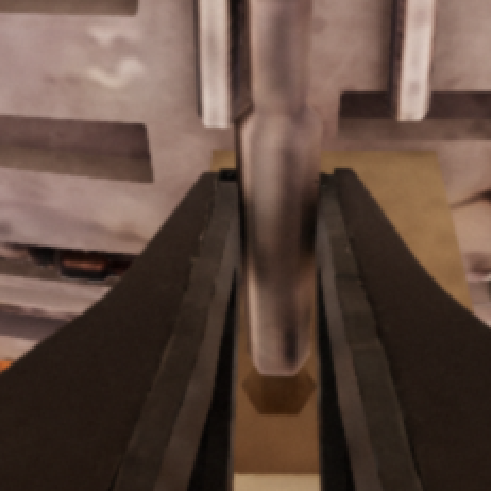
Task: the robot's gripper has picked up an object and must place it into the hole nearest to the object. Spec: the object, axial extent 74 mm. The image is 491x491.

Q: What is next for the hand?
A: Move the object 3.4 mm away from the camera. Then push it straight in.
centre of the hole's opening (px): (278, 385)
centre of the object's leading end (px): (278, 354)
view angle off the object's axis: 33°
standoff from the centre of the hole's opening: 18.5 mm
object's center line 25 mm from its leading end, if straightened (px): (278, 272)
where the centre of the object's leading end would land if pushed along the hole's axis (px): (278, 400)
